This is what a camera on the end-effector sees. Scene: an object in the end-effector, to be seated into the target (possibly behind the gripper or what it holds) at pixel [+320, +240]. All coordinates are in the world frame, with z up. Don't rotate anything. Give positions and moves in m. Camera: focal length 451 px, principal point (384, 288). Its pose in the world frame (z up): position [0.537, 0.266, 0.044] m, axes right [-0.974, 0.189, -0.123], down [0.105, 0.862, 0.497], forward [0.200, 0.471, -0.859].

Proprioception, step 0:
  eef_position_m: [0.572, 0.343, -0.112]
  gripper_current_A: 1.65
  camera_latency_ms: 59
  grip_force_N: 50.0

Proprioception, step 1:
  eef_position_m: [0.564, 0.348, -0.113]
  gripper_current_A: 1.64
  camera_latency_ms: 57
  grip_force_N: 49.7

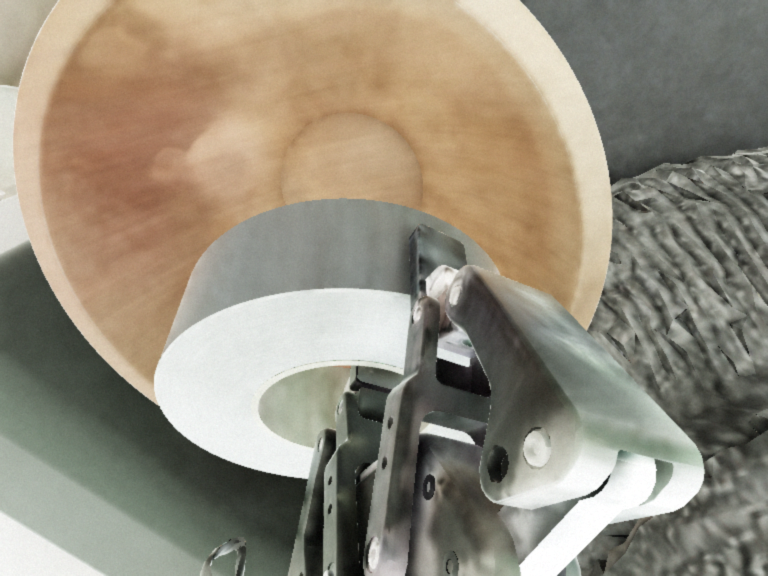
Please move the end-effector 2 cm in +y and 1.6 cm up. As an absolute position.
[0.564, 0.368, -0.097]

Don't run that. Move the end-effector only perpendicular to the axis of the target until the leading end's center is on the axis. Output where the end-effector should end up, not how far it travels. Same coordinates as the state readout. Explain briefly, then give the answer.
Now at [0.564, 0.348, -0.113]
Move by [0.027, -0.022, 0.000]
x: 0.564 + 0.027 = 0.591
y: 0.348 - 0.022 = 0.326
z: -0.113 + 0.000 = -0.113
Answer: [0.591, 0.326, -0.113]
